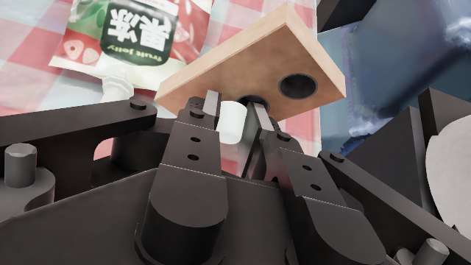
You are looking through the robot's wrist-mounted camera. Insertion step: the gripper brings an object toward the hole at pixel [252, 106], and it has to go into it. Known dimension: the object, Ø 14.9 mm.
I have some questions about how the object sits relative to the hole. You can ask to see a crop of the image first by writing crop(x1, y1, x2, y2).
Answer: crop(200, 70, 320, 190)
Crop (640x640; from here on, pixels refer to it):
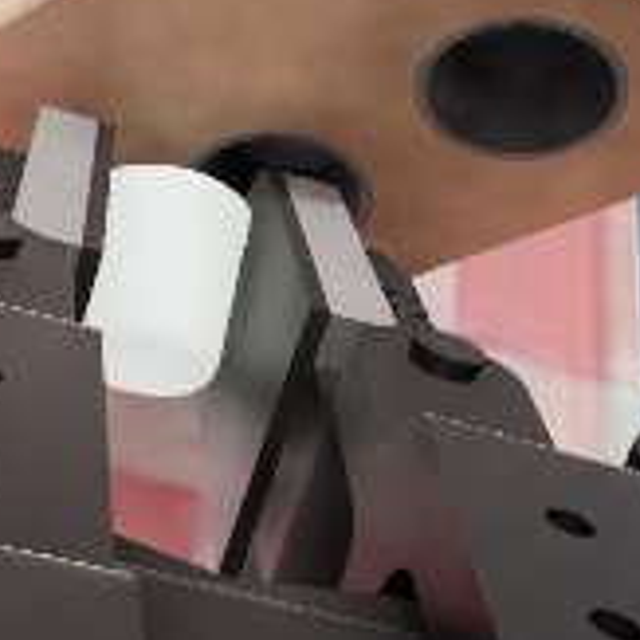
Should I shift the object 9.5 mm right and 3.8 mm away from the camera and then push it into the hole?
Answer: Not yet. Tilt the object's tail end 8.2° towards the camera, pivoting on its leading end. Then make that move, and slide it straight in.
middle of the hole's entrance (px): [278, 194]
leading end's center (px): [172, 207]
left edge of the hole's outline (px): [195, 180]
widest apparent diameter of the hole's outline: 169 px
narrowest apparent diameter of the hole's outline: 104 px
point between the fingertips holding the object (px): [156, 274]
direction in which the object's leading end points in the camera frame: [0.18, -0.89, 0.42]
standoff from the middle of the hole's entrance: 6.5 mm
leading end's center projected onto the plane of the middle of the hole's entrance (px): [182, 152]
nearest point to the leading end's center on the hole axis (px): [270, 249]
